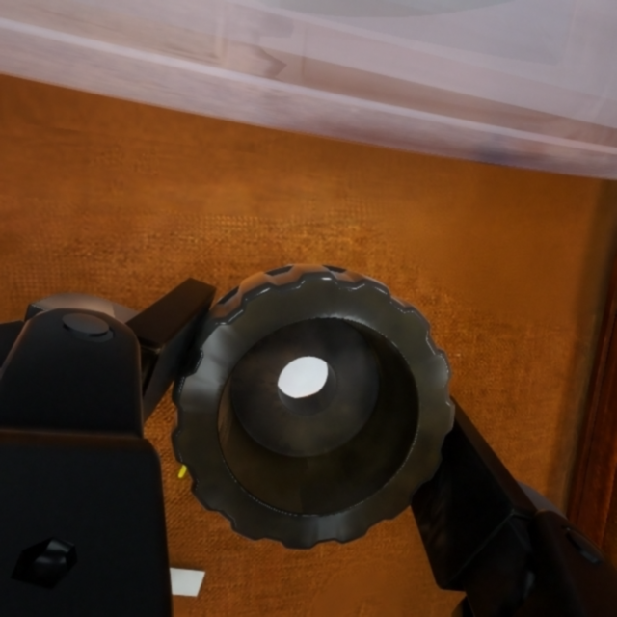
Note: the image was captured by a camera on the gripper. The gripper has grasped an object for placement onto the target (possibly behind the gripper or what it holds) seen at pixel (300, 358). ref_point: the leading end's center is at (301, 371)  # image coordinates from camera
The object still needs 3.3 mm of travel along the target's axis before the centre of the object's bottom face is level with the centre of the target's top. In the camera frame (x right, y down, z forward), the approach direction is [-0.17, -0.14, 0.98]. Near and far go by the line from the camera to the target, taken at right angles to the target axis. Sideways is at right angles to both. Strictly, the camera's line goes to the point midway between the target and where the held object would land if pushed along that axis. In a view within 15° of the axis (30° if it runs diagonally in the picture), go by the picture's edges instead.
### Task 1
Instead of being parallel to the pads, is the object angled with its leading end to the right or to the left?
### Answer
Left
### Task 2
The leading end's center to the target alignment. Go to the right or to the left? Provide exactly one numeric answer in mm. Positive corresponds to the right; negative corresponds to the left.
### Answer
+1.5
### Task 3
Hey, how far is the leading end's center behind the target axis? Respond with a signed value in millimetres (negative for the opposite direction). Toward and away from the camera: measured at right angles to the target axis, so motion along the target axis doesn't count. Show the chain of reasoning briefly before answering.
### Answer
Leading end at (301, 371), target at (300, 358)
Gap along the axis ≈ 3.3 mm
Pushed straight on, it lands at (299, 368)
Its miss has a component of 8.2 px away from the viewer
Scale that way ≈ 3.23 px/mm
Offset = 8.2 / 3.23 = 2.5 mm
Final answer: +2.5
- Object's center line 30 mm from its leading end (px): (321, 416)
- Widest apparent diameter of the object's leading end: 215 px
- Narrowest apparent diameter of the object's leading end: 203 px
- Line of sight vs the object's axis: 19 degrees
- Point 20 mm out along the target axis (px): (312, 382)
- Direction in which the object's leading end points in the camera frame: [-0.16, -0.12, 0.98]
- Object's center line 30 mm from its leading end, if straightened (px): (322, 419)
